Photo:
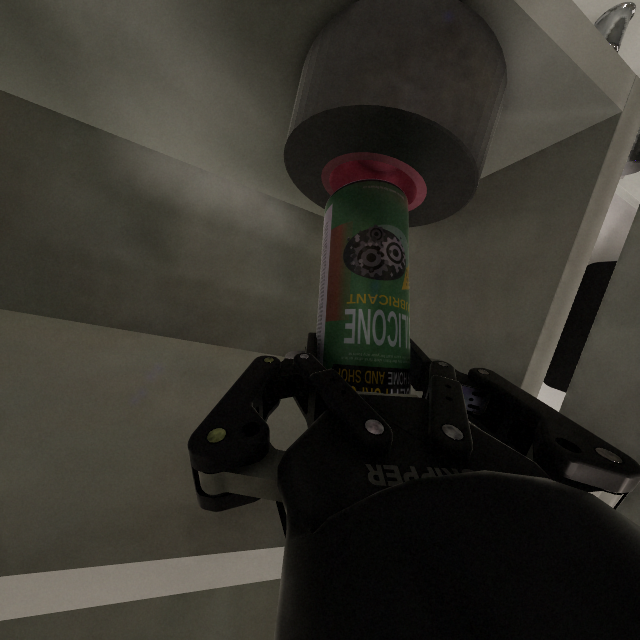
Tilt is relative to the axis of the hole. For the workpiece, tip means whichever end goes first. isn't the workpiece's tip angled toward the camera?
no

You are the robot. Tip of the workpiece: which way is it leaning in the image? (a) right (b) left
b

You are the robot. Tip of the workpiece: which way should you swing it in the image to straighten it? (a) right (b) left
a

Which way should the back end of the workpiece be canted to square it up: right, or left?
It should be canted left.

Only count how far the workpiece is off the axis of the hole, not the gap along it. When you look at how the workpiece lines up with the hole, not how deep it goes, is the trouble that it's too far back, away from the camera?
Yes

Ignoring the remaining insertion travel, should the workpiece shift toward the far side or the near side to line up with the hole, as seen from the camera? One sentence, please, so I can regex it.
It should shift toward the near side.
